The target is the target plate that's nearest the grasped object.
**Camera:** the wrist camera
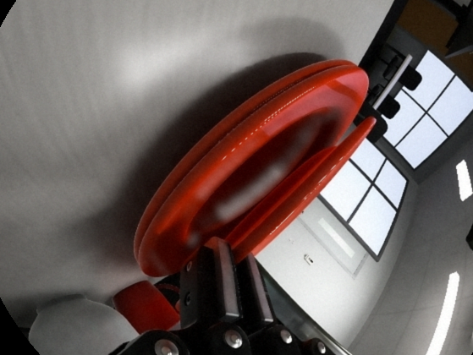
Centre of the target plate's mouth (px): [273, 193]
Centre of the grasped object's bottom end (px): [272, 210]
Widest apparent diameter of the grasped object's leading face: 168 px
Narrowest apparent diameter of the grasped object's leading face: 23 px
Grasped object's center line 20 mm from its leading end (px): [286, 224]
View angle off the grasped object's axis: 83°
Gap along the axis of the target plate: 10.1 mm
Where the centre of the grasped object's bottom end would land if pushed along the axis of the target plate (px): [266, 203]
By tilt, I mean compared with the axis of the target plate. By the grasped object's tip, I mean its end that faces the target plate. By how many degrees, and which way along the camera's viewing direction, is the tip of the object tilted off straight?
2° away from the camera
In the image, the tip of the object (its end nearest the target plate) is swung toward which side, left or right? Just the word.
left
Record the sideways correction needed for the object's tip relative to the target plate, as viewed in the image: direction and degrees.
Right, 3°
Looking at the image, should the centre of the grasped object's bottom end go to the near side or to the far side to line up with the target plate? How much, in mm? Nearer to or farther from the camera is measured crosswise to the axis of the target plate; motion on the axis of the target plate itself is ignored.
Hard to tell from this view: probably between 39.0 mm to the near side and 13.0 mm to the near side. A closer look or another angle would help.
